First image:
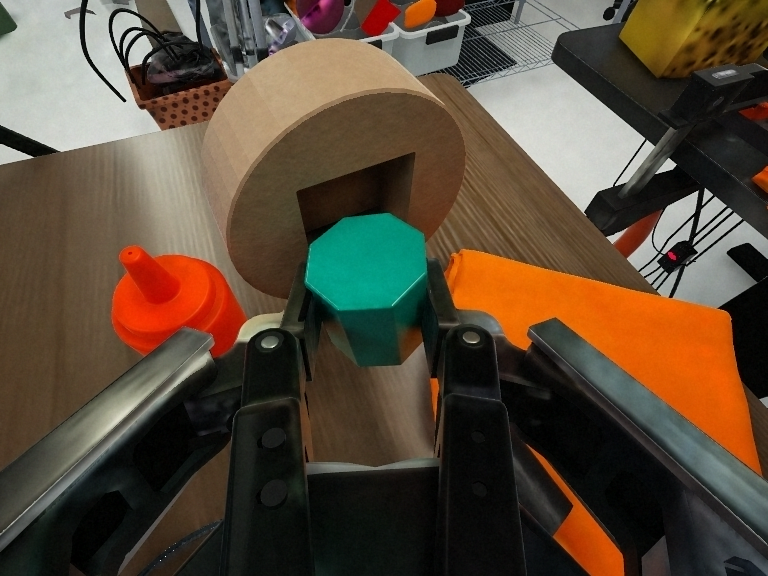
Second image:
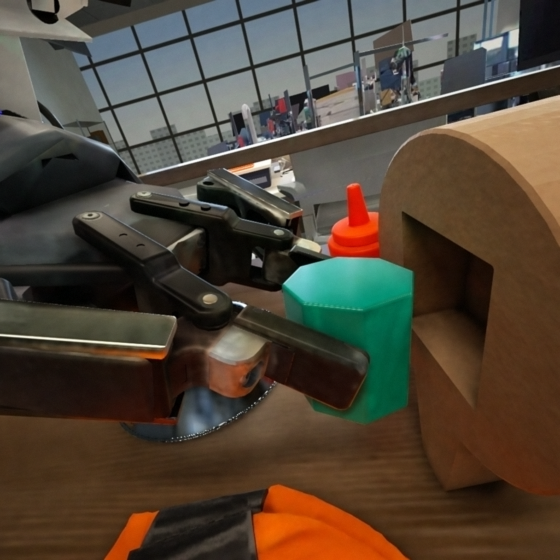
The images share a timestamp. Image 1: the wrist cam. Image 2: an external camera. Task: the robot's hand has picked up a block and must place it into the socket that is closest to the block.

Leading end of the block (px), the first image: (373, 253)
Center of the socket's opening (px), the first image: (360, 219)
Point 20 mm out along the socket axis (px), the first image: (387, 258)
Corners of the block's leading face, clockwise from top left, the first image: (339, 217), (393, 211), (400, 281), (357, 285)
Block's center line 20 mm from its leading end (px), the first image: (374, 296)
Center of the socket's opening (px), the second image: (435, 302)
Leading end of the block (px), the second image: (410, 340)
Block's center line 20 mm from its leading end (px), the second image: (345, 332)
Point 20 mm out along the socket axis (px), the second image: (367, 318)
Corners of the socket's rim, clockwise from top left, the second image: (401, 210), (494, 266), (475, 412), (405, 320)
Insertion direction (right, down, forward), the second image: [0.97, -0.24, -0.05]
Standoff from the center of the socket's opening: 8 mm
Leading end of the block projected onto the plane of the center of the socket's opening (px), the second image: (436, 334)
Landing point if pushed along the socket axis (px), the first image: (363, 238)

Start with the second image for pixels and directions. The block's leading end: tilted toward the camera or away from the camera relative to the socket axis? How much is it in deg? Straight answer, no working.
18.0° toward

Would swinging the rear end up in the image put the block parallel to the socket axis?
No

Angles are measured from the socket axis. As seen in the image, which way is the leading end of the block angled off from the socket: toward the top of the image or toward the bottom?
bottom

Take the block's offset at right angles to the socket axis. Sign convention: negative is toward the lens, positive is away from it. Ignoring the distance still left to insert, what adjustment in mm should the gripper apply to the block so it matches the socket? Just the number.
-7

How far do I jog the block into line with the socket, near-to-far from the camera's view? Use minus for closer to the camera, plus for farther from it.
-7 mm

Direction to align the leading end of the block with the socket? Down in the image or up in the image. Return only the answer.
Up

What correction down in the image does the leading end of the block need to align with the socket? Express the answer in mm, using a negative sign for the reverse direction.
-9

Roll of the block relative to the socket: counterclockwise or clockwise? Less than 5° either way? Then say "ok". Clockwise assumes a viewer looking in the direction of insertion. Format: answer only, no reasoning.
Counterclockwise

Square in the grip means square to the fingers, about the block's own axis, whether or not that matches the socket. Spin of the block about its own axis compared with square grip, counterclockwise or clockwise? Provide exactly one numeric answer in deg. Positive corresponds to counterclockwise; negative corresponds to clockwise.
6.7

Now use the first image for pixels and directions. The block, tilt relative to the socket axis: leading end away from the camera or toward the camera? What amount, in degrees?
13.5° away

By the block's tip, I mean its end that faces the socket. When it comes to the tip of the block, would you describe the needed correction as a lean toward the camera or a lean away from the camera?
Toward
